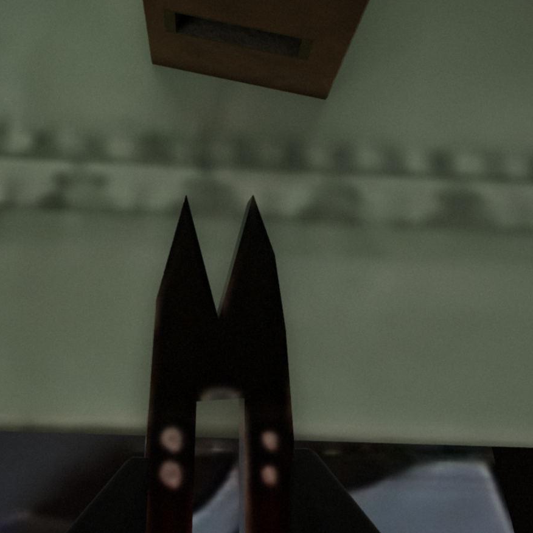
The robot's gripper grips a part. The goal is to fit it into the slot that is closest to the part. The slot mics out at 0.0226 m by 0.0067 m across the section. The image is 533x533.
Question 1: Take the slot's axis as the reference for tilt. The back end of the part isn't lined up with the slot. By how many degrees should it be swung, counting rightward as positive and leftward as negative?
-11°
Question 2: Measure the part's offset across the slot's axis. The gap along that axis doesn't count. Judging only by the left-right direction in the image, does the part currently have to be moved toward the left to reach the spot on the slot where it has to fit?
Yes
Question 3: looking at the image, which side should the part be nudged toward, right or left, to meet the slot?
left
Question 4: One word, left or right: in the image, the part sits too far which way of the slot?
right
